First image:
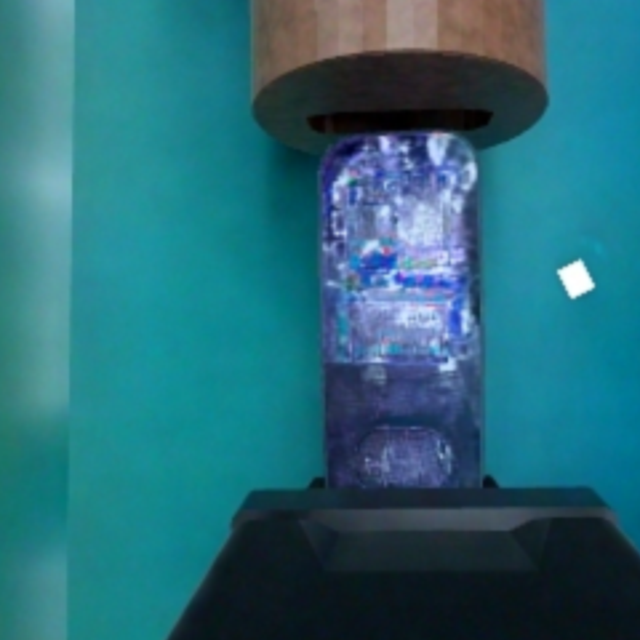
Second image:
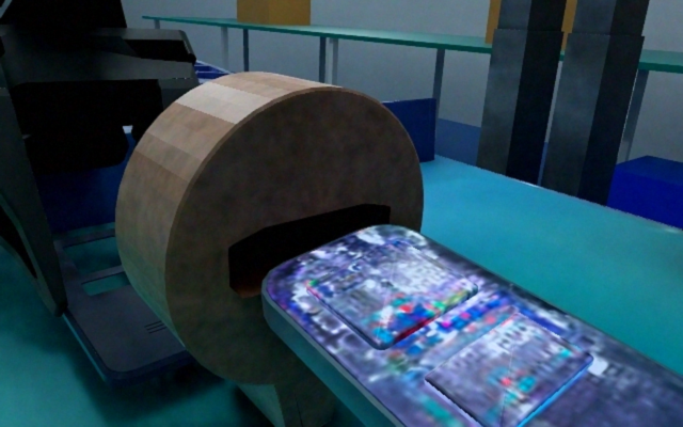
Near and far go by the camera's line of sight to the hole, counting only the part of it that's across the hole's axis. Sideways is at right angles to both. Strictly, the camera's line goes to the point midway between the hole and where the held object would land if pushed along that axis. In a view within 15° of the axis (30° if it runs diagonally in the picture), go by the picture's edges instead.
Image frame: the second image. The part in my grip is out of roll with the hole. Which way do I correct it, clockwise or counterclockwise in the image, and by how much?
Clockwise, by 8°.
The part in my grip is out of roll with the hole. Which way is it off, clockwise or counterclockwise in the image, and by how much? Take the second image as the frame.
Counterclockwise, by 8°.
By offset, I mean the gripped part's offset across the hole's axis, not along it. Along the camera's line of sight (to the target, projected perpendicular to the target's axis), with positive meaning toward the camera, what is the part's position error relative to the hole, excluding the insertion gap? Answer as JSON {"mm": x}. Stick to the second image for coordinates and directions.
{"mm": -1.2}
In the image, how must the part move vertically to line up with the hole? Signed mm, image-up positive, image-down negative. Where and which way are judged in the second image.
+2.0 mm
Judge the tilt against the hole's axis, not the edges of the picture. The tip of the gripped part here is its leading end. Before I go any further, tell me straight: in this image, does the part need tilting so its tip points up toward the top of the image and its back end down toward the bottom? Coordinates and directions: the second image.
No
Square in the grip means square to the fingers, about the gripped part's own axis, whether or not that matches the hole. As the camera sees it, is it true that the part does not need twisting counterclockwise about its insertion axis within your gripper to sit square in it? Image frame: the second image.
Yes
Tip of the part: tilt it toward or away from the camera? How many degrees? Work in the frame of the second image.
Away, 2°
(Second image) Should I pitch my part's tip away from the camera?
Yes.
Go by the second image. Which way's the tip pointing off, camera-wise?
Toward the camera.
